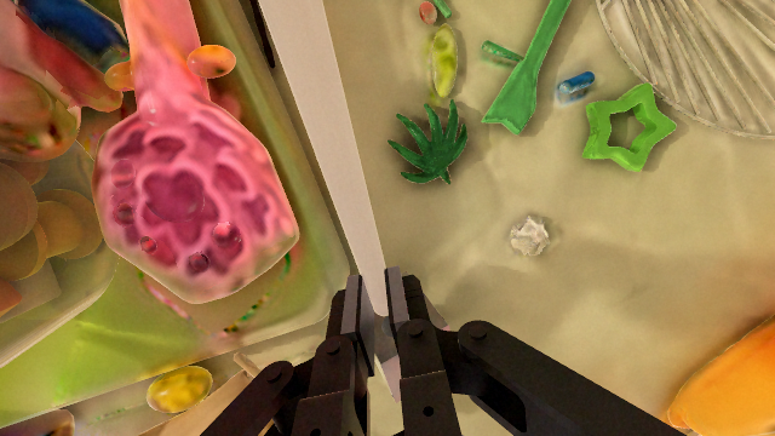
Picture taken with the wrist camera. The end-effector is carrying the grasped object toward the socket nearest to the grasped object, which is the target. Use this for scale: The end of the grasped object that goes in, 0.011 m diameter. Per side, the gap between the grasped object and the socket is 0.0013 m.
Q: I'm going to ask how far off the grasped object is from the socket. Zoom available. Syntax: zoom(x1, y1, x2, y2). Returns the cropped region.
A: zoom(340, 220, 470, 350)
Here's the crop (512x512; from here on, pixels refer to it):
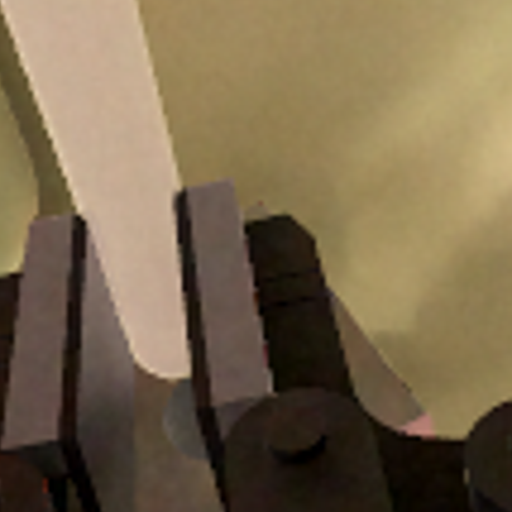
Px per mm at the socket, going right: 8.1

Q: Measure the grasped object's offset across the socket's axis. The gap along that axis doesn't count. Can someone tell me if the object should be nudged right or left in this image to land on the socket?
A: It should be nudged right.

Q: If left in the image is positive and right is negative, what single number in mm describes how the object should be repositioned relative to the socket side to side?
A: -2 mm

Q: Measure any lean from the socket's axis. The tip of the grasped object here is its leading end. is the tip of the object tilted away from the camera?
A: no

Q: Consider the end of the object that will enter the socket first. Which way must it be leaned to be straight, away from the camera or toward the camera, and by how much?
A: Away from the camera, 12°
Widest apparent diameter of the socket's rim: 111 px
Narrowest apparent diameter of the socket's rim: 94 px
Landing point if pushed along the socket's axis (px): [203, 430]
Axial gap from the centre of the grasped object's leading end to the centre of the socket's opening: 13 mm
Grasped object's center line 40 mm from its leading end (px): [93, 75]
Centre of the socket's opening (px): [217, 411]

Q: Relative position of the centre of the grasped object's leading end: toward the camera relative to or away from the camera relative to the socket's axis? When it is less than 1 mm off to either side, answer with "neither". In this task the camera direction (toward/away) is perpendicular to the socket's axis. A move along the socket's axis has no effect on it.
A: Toward

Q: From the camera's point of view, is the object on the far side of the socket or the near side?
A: The near side
